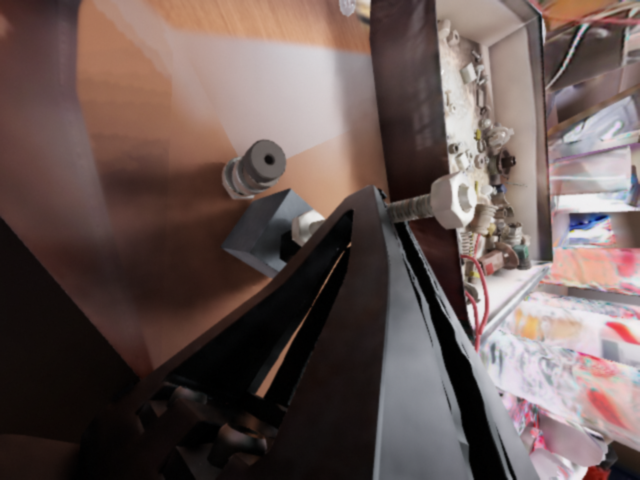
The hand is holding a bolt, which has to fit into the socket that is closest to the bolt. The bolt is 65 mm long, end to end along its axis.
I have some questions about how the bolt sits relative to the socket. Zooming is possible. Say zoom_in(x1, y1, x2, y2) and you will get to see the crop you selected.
zoom_in(250, 140, 440, 330)
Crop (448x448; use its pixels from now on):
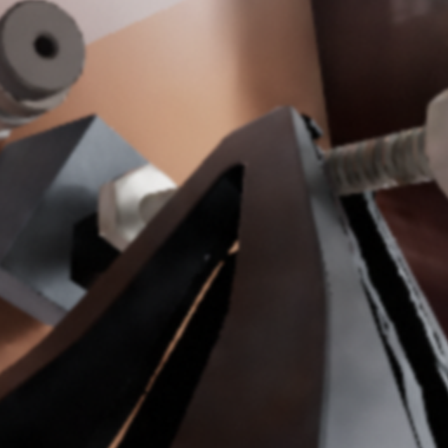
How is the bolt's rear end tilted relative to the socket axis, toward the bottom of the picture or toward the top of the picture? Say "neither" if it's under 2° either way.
up
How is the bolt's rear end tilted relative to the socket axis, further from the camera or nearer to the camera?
further
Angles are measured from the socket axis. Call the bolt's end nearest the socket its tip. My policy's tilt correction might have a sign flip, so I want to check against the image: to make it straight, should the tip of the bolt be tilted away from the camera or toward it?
The tip should be tilted away from the camera.
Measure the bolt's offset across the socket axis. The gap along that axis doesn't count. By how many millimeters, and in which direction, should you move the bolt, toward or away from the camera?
1 mm away from the camera
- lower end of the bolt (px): (132, 214)
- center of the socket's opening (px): (113, 253)
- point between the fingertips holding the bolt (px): (293, 166)
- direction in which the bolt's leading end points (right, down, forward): [-0.60, 0.08, 0.80]
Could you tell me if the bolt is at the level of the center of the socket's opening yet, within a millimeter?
no
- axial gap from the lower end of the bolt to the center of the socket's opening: 8 mm
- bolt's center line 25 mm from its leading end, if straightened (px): (220, 212)
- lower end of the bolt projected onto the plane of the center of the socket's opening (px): (110, 214)
